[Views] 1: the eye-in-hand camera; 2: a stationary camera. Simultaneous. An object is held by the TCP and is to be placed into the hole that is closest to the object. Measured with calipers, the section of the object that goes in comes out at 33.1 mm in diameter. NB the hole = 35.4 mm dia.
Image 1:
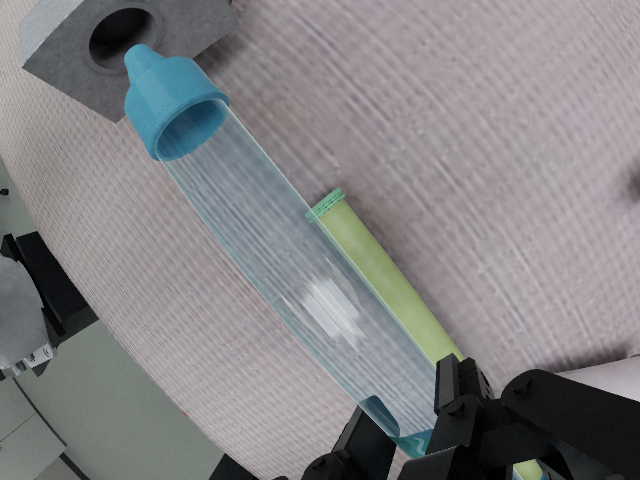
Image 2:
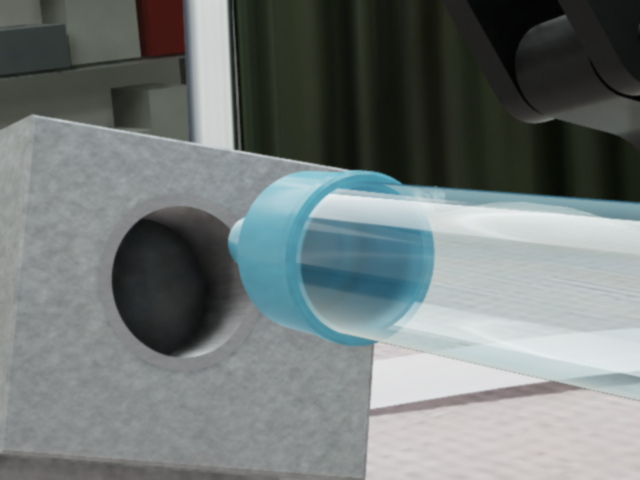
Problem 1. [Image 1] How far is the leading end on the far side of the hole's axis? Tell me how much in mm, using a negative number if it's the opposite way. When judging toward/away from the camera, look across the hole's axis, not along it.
-8.0
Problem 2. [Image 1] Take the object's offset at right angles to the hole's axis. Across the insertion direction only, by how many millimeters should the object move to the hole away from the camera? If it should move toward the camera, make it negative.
+8.0 mm
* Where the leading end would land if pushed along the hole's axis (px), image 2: (200, 252)
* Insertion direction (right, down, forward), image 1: [-0.57, -0.81, 0.14]
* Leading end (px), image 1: (135, 53)
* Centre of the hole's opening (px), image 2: (183, 281)
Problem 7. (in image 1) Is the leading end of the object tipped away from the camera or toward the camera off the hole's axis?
Toward
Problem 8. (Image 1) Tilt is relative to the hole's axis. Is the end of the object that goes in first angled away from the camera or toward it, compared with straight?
toward
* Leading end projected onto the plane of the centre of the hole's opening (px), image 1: (121, 26)
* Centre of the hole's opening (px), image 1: (123, 39)
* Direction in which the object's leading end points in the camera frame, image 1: [-0.63, -0.78, -0.03]
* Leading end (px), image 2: (249, 241)
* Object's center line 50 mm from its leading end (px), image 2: (369, 259)
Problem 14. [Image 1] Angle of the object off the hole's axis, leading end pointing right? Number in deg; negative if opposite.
-6
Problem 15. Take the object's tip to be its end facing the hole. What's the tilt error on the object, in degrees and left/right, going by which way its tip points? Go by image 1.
6° left
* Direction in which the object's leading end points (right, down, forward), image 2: [-0.51, -0.07, 0.86]
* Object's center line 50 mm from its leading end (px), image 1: (194, 134)
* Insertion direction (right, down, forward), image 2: [-0.47, 0.10, 0.87]
